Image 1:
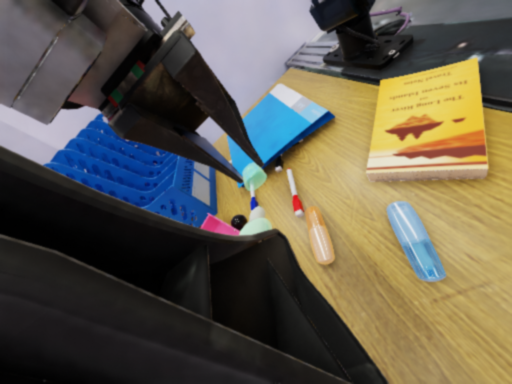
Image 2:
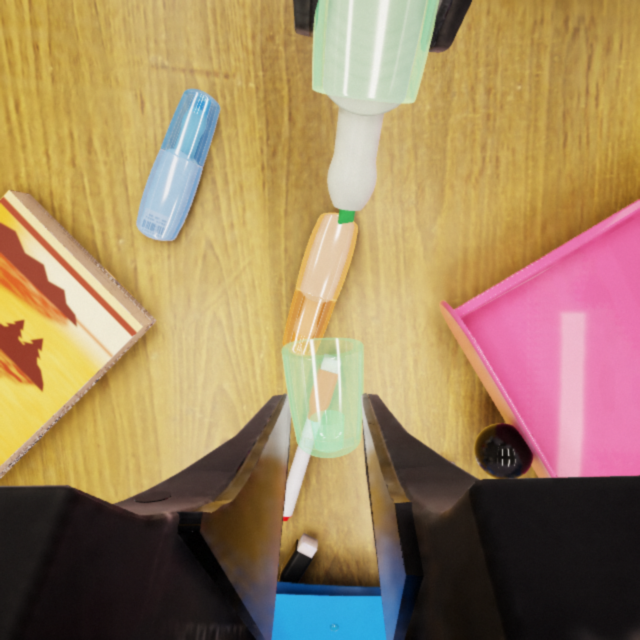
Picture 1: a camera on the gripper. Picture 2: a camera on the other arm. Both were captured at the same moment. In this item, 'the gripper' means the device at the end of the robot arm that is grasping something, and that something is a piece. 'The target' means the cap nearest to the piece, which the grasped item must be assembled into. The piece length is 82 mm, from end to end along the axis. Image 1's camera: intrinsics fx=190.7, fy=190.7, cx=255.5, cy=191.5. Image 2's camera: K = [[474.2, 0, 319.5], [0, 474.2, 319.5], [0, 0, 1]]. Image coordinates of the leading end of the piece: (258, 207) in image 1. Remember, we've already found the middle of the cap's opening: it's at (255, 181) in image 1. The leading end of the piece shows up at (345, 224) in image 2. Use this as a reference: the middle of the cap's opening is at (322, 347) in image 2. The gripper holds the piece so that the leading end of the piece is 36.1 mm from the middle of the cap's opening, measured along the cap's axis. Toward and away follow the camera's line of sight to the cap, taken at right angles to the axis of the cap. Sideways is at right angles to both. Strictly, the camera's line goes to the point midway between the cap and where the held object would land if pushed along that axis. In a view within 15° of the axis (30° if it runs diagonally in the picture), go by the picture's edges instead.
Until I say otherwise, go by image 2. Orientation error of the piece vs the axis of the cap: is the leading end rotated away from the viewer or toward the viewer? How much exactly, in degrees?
Away, 13°
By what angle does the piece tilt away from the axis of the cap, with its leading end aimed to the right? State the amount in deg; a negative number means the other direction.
-10
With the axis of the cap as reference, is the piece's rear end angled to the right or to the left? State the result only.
Right
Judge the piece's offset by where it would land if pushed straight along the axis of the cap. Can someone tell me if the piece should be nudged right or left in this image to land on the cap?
It should be nudged left.
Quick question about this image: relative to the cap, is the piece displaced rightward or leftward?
It's displaced rightward.
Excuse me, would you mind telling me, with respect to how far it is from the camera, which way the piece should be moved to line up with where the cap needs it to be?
Nearer the camera
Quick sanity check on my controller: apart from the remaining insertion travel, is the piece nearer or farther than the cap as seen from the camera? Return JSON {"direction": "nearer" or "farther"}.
{"direction": "farther"}
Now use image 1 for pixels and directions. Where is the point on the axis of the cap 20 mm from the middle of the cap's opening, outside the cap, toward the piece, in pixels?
(260, 190)
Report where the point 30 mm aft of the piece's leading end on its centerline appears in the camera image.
(255, 227)
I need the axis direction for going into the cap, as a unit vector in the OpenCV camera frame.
[-0.19, -0.45, 0.87]
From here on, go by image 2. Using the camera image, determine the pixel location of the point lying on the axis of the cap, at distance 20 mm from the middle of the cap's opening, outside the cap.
(318, 284)
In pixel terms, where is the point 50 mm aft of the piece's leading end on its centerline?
(375, 14)
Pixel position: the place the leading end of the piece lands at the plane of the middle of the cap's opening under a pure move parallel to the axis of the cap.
(350, 342)
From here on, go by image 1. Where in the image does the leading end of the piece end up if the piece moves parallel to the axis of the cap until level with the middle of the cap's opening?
(251, 188)
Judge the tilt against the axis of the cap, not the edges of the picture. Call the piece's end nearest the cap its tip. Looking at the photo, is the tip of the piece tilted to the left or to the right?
To the right.
